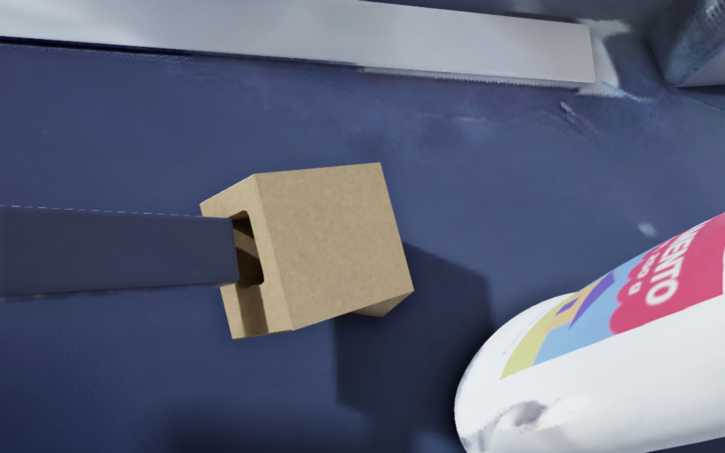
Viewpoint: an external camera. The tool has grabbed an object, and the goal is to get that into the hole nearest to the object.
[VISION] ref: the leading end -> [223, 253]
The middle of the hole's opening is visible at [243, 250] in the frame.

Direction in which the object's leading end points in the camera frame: [0.59, 0.03, 0.80]
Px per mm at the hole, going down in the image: 4.0
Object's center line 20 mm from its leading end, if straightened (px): [143, 268]
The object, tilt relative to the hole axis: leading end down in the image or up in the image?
Down
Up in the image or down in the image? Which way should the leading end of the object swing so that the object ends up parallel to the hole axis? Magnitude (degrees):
8.2° up
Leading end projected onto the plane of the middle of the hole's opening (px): [242, 249]
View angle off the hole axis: 58.2°
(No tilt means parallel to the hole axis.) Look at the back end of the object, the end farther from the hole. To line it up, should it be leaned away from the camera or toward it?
Away
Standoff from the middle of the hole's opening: 5.2 mm
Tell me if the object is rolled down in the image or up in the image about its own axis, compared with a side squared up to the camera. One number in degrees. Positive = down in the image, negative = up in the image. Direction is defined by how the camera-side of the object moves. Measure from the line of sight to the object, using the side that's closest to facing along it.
-10.9
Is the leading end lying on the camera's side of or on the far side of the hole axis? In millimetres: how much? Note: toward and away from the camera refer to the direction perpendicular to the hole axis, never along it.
0.3 mm to the far side
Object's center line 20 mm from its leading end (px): [150, 253]
